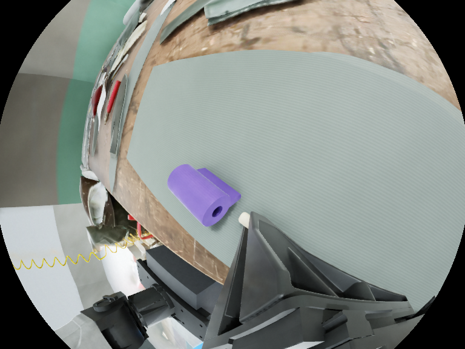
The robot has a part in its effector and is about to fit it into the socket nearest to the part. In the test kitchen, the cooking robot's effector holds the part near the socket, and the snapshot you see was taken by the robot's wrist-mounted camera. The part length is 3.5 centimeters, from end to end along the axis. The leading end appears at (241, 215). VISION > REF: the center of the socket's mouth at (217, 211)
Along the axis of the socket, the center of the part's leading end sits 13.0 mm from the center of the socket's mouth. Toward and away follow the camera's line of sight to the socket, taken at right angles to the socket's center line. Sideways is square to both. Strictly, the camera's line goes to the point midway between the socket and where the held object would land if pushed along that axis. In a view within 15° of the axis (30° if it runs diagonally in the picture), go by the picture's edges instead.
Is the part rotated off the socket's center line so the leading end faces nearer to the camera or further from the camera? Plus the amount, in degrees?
nearer, 0.7 degrees

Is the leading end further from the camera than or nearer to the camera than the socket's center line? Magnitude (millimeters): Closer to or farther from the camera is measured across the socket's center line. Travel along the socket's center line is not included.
further, 5.2 mm

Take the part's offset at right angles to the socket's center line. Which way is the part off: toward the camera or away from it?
Away from the camera, 5.2 mm.
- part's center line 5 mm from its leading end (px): (246, 220)
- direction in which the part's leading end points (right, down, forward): [-0.73, -0.49, 0.47]
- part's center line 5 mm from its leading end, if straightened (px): (246, 220)
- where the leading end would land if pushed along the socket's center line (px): (227, 204)
